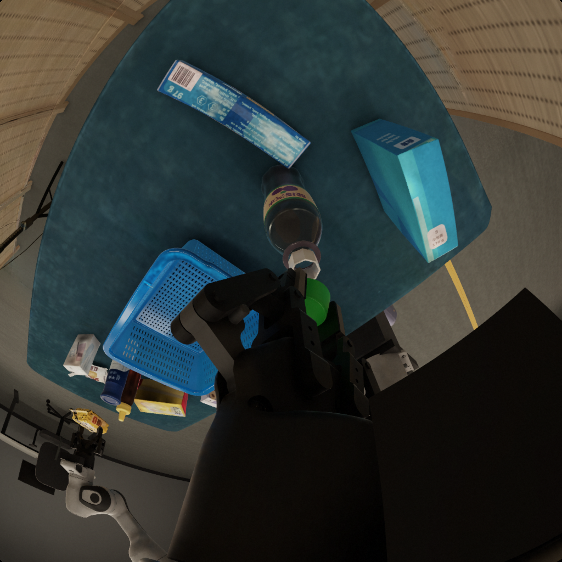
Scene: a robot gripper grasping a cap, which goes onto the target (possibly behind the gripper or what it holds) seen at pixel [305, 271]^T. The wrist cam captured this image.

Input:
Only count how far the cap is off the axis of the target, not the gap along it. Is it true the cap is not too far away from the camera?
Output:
Yes
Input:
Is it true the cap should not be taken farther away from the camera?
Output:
No
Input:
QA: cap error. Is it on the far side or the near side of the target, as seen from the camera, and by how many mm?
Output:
Near side, 3 mm
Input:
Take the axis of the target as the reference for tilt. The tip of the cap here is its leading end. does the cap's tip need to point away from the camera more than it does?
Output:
no
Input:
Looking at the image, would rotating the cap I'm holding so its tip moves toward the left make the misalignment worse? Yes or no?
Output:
No
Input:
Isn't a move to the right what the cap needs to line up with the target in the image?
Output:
Yes
